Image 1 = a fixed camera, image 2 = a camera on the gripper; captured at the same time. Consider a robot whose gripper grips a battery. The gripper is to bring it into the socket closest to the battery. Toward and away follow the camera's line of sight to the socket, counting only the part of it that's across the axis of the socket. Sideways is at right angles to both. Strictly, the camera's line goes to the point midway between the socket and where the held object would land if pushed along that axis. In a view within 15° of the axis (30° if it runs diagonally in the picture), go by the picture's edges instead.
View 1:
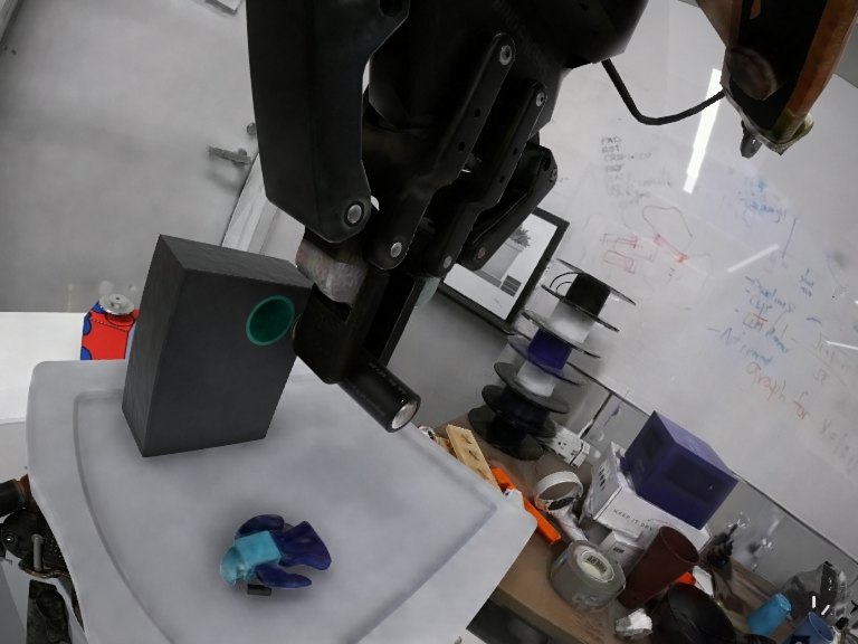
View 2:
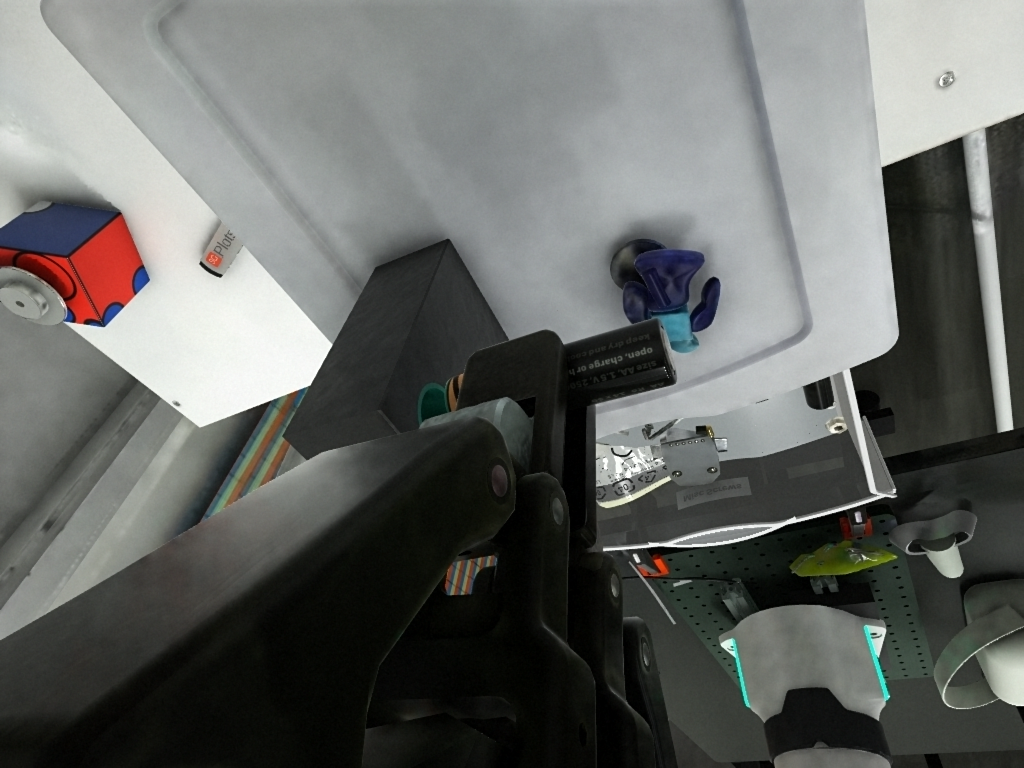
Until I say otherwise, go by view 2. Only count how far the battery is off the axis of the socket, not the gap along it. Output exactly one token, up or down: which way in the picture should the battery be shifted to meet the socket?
down
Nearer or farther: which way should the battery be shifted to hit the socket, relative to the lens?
Farther
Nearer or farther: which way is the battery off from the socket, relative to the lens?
Nearer
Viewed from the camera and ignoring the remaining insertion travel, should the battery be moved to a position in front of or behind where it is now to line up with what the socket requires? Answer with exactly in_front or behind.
behind
